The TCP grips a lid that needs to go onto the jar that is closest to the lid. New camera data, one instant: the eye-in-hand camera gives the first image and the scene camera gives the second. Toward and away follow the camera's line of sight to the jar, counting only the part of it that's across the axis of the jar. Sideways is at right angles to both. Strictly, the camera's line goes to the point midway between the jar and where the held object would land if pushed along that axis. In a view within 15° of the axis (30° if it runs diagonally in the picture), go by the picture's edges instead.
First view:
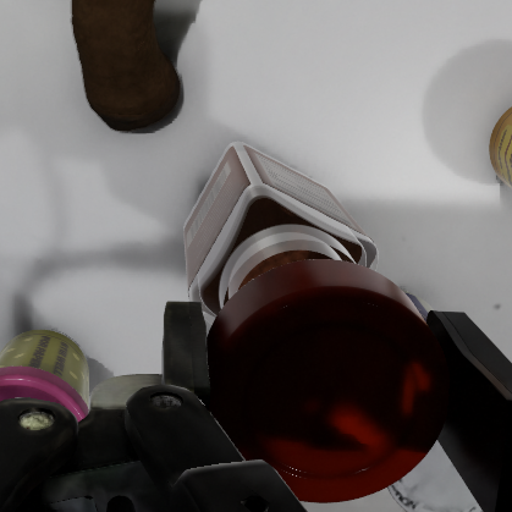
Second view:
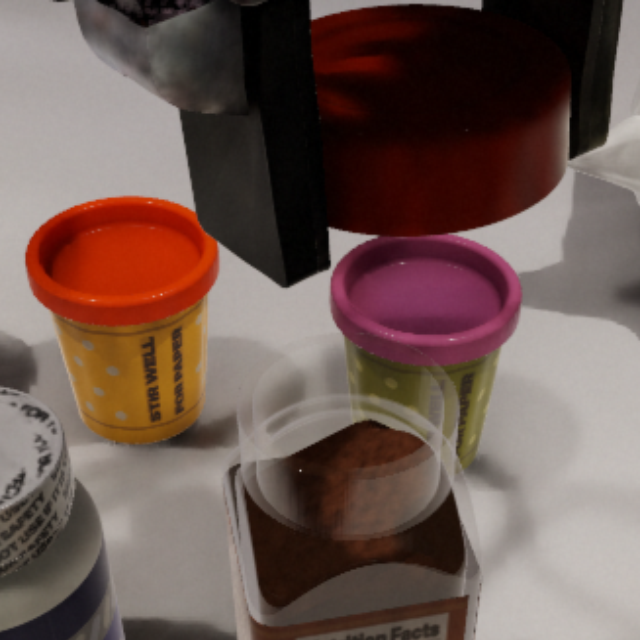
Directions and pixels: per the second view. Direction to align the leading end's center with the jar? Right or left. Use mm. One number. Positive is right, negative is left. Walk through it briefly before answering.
Leading end at (411, 157), jar at (348, 400)
Gap along the axis ≈ 48.4 mm
Pushed straight on, it lands at (398, 413)
Its miss has a component of 50.6 px right
Scale that way ≈ 5.88 px/mm
Offset = 50.6 / 5.88 = 8.6 mm
Answer: -8.6

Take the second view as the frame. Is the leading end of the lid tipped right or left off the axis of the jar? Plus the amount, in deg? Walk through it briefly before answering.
Leading end at (411, 157)
10 mm back along its center line: (409, 89)
If it were straight, that would be at (414, 90)
The difference has a component of 5.0 px left
At about 7.37 px/mm, that's 5.0 / 7.37 = 0.7 mm
Its rear end leans asin(0.7 / 10) = 4° that way, so its leading end points right
Answer: 4° right

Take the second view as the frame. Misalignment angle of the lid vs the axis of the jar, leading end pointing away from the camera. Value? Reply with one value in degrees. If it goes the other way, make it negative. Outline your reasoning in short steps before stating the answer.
Leading end at (411, 157)
10 mm back along its center line: (409, 89)
If it were straight, that would be at (414, 90)
The difference has a component of 1.5 px away from the camera
At about 3.45 px/mm, that's 1.5 / 3.45 = 0.4 mm
Its rear end leans asin(0.4 / 10) = 2° that way, so its leading end points toward the camera
Answer: -2

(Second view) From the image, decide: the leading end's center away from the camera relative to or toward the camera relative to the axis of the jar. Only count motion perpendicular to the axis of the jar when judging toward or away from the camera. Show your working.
The second view: leading end at (411, 157), jar at (348, 400)
The first view: leading end at (315, 363), jar at (298, 312)
Let g be the gap along the axis, d the offset away from the second view's camera, and s the offset to the right in the second view
s ≈ 8.6 mm
In the second view it looks 34.4 mm out along the axis: 0.76 g + 0.65 d - 0.02 s = 34.4
In the first view it looks -0.8 mm across the axis (right is positive): -0.91 d - 0.42 s = -0.8
Solving: g = 48.1 mm, d = -3.1 mm
Answer: toward
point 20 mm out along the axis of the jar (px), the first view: (311, 344)
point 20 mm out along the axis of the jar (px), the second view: (349, 304)
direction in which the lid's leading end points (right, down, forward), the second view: [0.02, 0.75, 0.66]
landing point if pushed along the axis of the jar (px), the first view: (281, 282)
